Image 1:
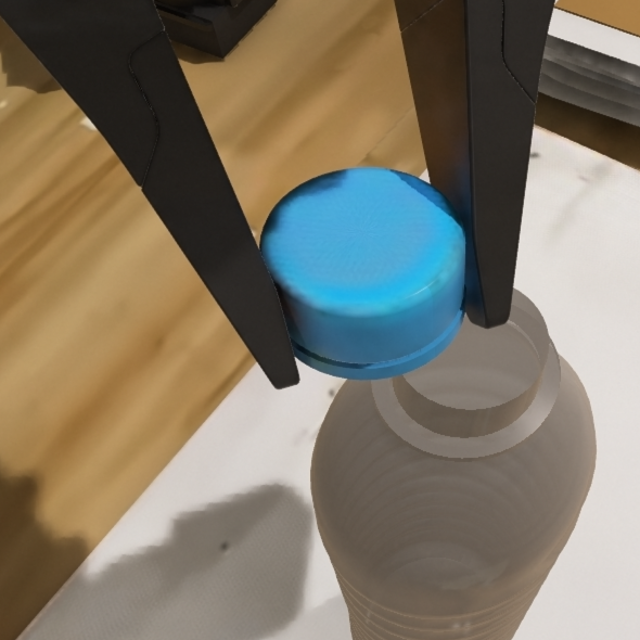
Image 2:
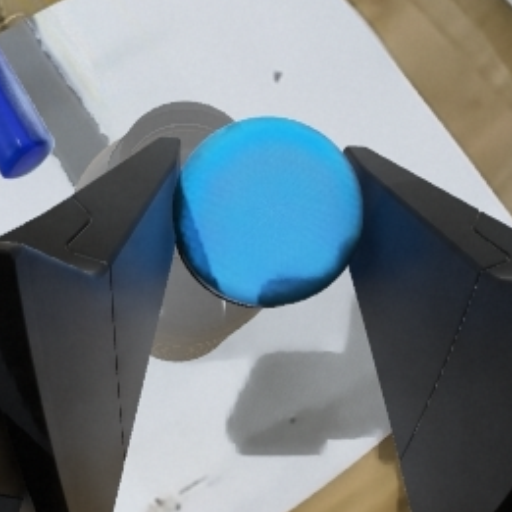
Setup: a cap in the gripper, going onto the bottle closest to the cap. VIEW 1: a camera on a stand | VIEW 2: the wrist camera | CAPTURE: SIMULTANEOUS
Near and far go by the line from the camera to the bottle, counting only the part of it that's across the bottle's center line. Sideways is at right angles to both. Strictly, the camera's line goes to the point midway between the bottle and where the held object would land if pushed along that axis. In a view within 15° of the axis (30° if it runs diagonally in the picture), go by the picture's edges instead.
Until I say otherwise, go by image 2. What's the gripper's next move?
Tilt the cap's top 6° away from the camera, pivoting on its lower end. Move the cap 17 mm left and 6 mm away from the camera. Then guide it straight on.
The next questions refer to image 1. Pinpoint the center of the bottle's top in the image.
x=471, y=340
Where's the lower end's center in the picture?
x=369, y=301
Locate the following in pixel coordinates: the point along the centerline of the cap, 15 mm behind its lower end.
x=362, y=237
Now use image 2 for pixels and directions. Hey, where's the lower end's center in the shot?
x=259, y=221
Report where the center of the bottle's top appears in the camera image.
x=187, y=162
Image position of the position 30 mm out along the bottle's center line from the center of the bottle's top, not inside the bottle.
x=200, y=97
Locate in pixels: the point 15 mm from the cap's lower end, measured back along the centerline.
x=271, y=208
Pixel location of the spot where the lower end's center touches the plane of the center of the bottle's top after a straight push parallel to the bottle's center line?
x=256, y=225
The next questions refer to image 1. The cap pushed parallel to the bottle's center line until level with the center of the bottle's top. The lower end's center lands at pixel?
x=371, y=311
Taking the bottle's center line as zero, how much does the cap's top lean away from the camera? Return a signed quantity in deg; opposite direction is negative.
6
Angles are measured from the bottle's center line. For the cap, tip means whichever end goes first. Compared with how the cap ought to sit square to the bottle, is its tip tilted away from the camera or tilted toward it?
Toward it
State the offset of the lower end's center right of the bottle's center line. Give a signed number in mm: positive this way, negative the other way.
-16
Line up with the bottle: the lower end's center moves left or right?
right
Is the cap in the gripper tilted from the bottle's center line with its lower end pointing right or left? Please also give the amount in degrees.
left, 1°
